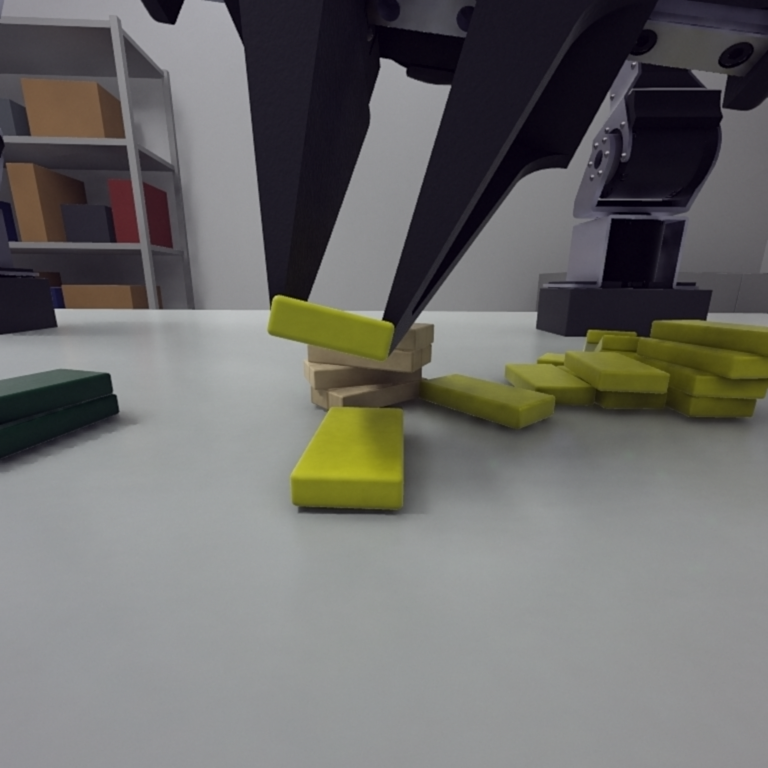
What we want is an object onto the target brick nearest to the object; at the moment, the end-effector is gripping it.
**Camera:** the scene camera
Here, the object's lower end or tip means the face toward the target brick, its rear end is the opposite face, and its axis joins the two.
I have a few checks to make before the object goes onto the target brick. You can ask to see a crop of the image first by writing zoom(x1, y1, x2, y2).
zoom(220, 250, 500, 530)
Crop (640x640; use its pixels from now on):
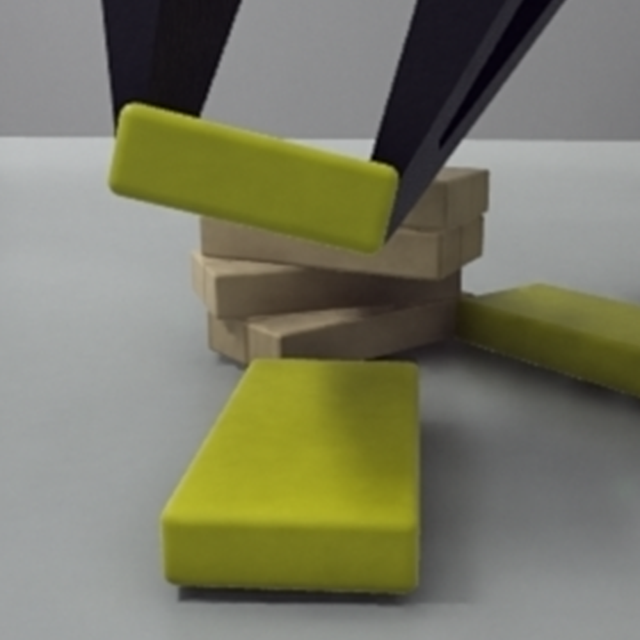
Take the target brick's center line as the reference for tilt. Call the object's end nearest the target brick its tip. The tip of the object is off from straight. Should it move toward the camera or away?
away
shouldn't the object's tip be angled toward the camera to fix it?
no
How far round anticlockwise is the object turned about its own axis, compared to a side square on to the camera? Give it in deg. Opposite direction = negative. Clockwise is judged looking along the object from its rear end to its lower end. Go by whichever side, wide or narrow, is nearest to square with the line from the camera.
-3
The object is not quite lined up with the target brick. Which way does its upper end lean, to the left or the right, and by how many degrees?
To the right, 14°
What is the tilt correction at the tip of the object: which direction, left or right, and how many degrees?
Right, 14°
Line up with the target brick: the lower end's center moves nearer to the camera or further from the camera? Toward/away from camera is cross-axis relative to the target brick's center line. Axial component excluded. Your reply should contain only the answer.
Nearer
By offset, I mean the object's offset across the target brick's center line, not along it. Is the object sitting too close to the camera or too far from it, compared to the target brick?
Too far
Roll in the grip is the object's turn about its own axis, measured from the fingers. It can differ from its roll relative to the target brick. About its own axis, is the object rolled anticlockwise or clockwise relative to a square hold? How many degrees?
12 degrees anticlockwise
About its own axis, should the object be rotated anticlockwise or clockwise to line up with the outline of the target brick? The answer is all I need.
Clockwise
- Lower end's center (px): (261, 214)
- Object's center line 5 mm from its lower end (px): (272, 164)
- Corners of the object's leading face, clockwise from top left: (101, 193), (186, 186), (358, 227), (380, 259)
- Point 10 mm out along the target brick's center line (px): (312, 326)
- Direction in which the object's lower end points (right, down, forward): [-0.24, 0.96, 0.13]
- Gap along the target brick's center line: 21.2 mm
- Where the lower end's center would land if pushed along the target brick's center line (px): (266, 416)
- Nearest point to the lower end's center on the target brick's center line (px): (311, 216)
